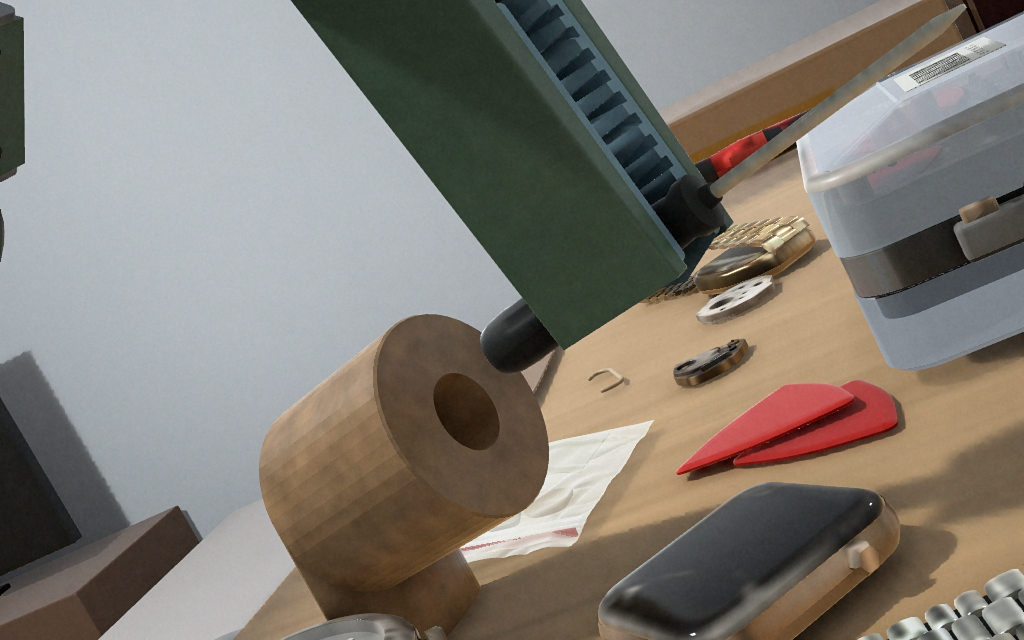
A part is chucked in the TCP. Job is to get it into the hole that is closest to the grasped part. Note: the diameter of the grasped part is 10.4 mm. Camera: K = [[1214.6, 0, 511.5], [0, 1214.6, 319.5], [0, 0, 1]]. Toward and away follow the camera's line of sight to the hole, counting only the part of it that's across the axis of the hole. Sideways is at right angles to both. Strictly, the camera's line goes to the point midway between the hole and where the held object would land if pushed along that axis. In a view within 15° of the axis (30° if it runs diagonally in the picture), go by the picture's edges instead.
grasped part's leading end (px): (497, 353)
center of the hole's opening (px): (467, 411)
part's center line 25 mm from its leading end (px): (597, 278)
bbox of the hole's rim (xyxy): [433, 372, 499, 450]
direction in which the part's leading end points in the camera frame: [-0.63, 0.49, 0.60]
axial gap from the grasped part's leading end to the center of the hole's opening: 10.6 mm
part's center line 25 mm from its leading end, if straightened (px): (600, 279)
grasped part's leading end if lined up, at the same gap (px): (507, 383)
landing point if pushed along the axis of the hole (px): (458, 381)
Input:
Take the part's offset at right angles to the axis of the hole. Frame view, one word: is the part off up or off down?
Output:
up
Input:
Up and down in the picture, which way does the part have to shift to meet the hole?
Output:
Down
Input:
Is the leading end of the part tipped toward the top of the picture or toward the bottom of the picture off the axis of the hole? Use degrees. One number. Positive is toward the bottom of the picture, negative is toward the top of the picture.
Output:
1
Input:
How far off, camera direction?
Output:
2.7 mm too far from the camera.
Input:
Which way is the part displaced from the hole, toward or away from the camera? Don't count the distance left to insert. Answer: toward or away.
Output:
away
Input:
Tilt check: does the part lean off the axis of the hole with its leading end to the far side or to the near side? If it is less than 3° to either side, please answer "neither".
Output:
neither
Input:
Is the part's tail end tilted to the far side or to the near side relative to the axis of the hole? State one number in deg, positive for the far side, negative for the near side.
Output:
-1
